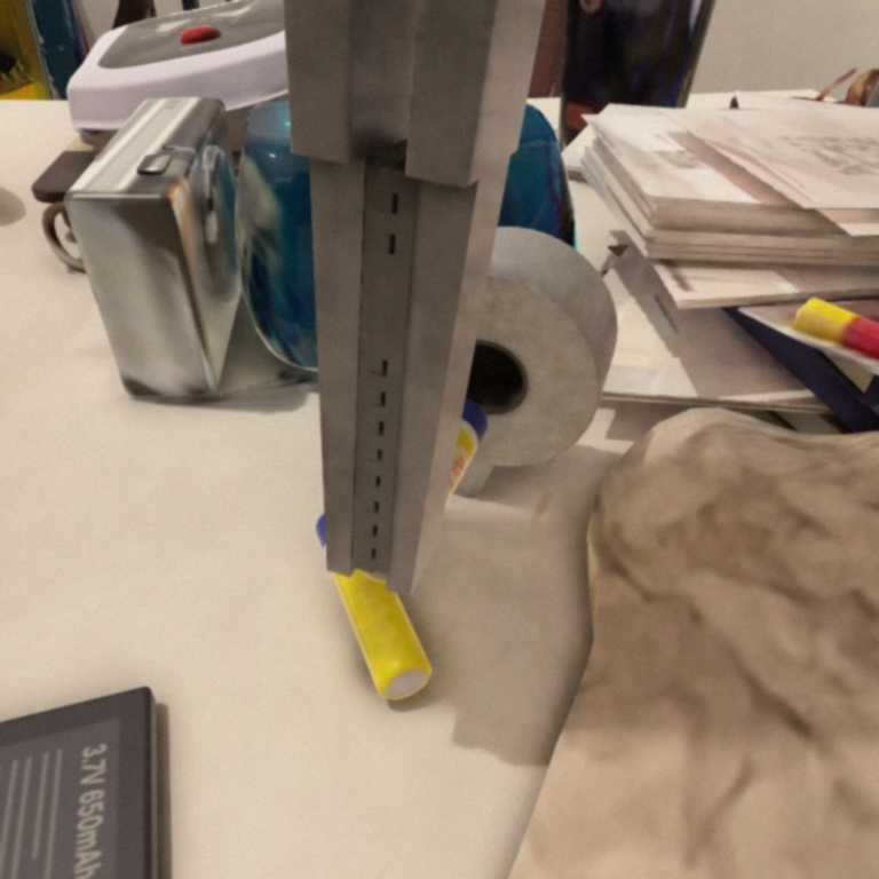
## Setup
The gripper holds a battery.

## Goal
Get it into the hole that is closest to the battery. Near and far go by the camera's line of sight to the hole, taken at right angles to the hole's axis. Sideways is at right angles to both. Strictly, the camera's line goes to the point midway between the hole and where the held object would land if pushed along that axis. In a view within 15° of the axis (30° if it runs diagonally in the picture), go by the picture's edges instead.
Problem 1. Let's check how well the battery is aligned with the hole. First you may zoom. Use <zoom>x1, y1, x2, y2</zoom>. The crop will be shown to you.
<zoom>410, 270, 570, 430</zoom>
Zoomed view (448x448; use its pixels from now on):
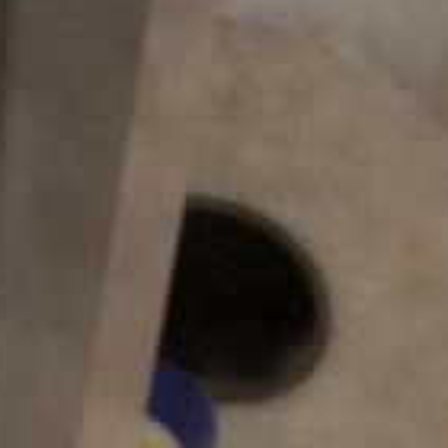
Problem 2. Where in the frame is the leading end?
(158, 404)
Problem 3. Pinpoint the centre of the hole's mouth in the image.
(211, 303)
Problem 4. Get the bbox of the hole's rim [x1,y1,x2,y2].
[109, 209, 315, 392]
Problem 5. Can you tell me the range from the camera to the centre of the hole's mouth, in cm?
14.5 cm
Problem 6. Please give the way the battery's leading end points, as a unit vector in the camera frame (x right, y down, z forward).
[0.34, -0.53, 0.78]
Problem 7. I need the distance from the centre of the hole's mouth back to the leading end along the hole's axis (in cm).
1.09 cm
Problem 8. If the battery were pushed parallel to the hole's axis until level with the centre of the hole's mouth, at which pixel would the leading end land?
(202, 323)
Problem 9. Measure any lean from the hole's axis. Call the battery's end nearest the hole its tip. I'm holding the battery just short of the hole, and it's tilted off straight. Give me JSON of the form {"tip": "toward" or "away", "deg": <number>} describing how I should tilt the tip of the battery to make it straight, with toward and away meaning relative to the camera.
{"tip": "toward", "deg": 4}
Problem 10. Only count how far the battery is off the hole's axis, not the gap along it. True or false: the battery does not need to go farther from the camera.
True
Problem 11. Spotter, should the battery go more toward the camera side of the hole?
Yes
